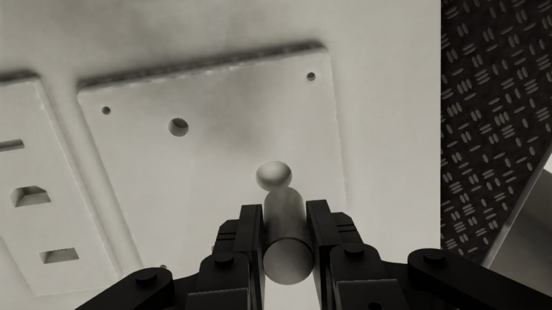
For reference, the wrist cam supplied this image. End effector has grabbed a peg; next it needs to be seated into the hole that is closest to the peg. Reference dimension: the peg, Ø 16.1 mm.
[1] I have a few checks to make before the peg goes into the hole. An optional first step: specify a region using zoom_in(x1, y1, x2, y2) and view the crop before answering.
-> zoom_in(210, 70, 450, 310)
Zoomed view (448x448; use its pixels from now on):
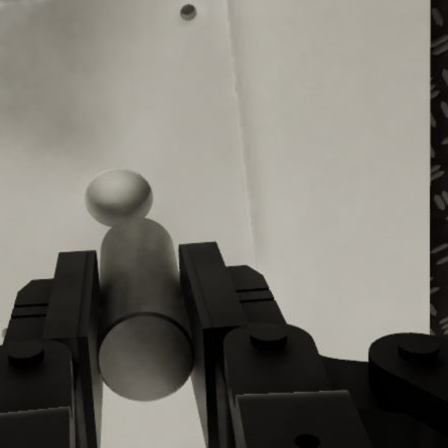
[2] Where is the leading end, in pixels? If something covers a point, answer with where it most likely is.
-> (137, 251)
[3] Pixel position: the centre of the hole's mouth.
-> (118, 198)
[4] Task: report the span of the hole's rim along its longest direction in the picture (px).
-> 68
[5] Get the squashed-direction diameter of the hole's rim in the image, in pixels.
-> 59
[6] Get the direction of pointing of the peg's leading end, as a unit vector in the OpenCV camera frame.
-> [-0.01, -0.25, 0.97]
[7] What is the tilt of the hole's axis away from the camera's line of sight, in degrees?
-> 30
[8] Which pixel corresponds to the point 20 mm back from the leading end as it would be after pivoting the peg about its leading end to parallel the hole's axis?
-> (139, 307)
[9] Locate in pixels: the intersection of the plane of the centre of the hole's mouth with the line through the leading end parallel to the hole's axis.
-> (134, 183)
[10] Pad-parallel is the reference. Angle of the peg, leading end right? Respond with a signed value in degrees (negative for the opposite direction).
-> 0
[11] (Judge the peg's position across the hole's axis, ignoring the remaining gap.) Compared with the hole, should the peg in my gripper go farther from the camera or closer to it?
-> It should go farther from the camera.
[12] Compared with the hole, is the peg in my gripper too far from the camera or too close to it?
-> It's too close to the camera.
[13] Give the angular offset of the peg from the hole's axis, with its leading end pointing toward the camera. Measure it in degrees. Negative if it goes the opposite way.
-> -13
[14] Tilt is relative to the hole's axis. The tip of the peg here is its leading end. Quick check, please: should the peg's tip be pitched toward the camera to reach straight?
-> Yes
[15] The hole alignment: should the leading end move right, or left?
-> left
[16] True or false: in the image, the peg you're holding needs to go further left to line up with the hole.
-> True
